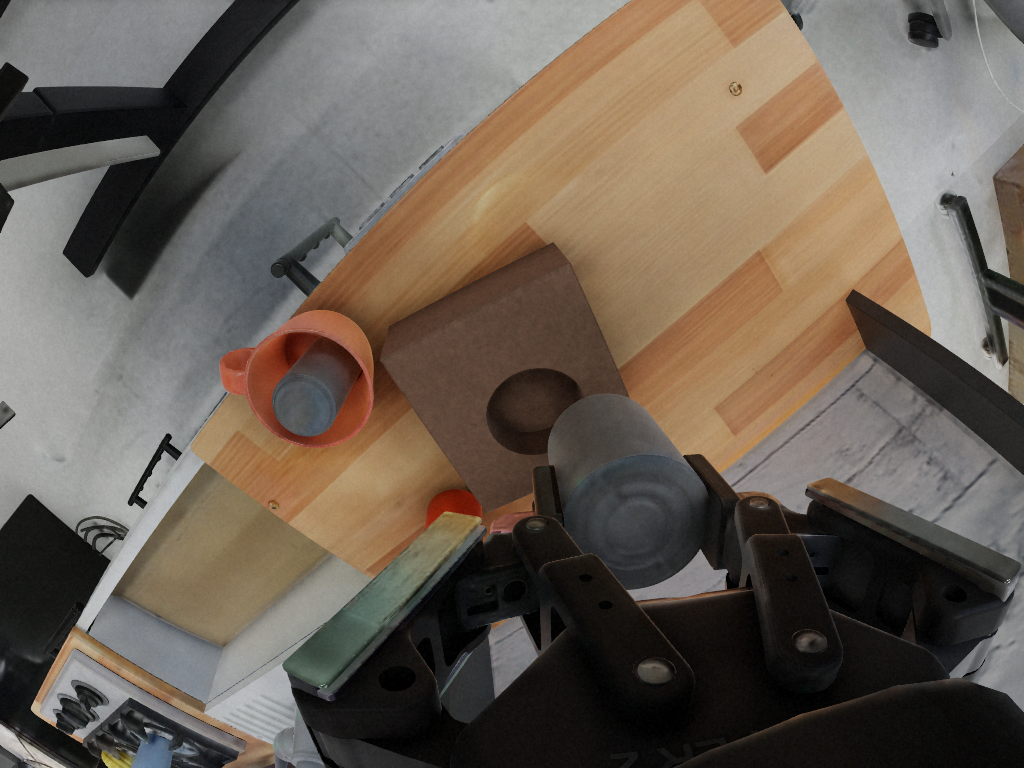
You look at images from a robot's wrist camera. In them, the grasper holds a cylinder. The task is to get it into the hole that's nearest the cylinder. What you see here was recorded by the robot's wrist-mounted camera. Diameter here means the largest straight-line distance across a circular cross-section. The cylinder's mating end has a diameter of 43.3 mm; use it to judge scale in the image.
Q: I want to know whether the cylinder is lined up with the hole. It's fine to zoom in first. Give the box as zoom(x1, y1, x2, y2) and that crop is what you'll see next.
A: zoom(370, 250, 740, 620)
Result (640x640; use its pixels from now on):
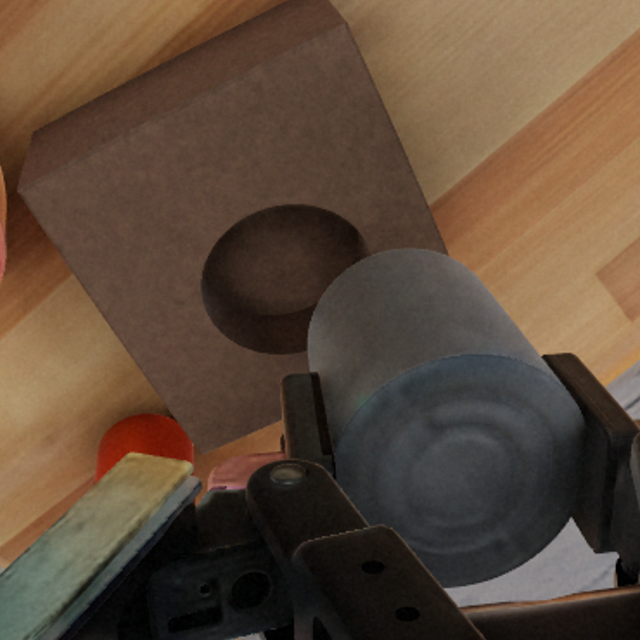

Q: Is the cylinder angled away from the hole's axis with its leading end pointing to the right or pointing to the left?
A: right

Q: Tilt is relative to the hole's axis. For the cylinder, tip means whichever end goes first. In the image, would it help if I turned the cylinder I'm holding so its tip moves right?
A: No

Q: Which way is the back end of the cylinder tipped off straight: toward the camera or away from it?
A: The back end is tipped toward the camera.

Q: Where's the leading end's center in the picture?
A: (404, 341)

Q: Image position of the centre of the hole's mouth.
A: (288, 283)

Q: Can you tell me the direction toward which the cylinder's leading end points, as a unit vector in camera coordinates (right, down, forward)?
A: [0.01, -0.25, 0.97]

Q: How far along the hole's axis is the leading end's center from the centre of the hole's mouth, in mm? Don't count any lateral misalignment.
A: 38.4 mm

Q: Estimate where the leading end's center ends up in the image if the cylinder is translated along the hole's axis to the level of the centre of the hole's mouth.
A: (366, 256)

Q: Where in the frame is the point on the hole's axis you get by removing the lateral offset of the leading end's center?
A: (313, 371)
